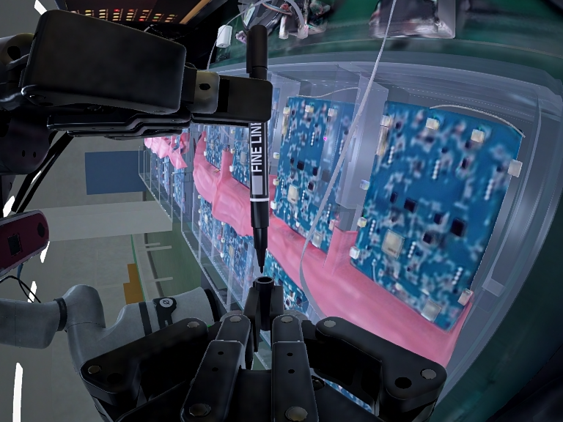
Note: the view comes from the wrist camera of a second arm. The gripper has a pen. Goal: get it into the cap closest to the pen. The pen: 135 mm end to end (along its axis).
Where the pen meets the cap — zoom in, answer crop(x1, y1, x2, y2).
crop(210, 220, 310, 320)
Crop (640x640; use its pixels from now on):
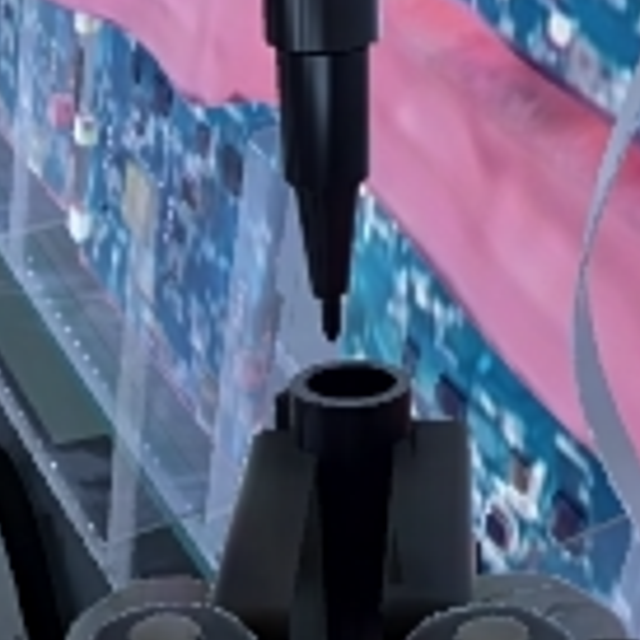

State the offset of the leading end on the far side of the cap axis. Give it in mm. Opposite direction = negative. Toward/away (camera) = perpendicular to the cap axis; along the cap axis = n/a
-5

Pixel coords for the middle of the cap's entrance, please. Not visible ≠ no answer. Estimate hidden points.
(350,383)

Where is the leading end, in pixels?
(332,342)

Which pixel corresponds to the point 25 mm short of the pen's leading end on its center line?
(323,57)

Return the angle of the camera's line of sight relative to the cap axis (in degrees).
66.6°

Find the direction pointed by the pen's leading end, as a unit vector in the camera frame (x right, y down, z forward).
[0.01, 0.99, 0.15]

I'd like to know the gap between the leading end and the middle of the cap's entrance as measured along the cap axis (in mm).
6 mm

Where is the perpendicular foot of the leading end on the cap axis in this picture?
(348,322)

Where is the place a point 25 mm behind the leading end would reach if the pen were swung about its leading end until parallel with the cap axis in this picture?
(321,58)

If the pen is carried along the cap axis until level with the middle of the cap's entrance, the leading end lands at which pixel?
(334,404)

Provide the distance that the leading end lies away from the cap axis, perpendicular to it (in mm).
5 mm
